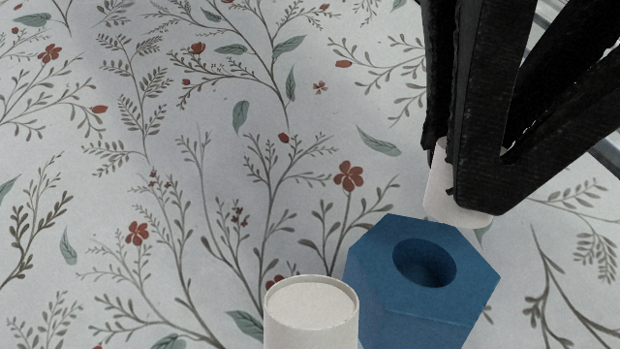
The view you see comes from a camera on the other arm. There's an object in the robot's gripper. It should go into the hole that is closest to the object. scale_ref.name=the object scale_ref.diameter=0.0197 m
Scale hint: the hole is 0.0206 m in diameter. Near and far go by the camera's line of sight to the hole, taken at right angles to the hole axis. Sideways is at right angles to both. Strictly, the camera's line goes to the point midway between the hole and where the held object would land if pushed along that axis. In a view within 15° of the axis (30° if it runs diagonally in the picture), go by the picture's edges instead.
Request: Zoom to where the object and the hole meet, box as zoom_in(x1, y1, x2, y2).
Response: zoom_in(320, 150, 480, 310)
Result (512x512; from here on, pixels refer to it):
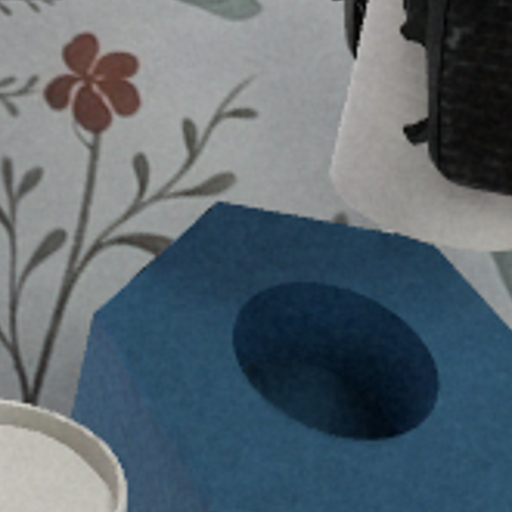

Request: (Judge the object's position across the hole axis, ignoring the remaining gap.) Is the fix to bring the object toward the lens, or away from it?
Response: Toward the lens, 4.9 mm.

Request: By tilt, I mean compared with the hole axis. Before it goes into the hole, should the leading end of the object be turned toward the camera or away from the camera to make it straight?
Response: away
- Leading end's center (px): (438, 193)
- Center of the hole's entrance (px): (334, 355)
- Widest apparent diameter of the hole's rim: 217 px
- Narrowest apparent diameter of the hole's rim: 142 px
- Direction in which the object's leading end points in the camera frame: [-0.07, 0.90, 0.43]
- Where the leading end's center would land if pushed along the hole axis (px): (378, 338)
